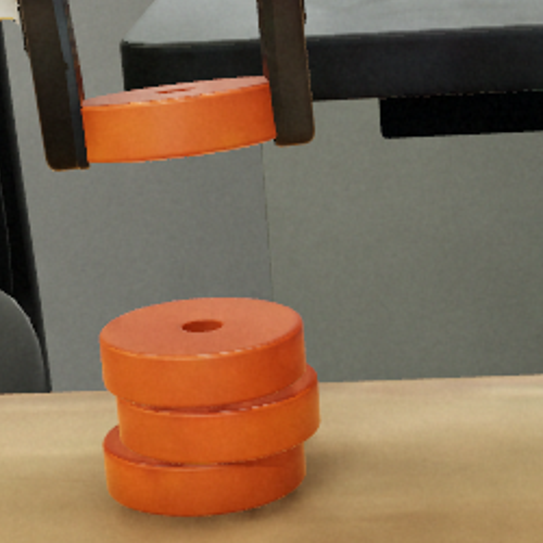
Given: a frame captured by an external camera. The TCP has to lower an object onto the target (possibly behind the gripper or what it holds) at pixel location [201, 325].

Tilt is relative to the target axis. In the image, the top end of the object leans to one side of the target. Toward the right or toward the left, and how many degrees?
Toward the left, 3°
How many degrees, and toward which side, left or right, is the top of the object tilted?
3 degrees, left
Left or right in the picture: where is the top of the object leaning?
Left
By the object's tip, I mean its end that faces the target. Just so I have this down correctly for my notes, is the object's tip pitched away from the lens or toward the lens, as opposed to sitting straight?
Toward
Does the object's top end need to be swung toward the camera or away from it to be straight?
The top end needs to be swung toward the camera.
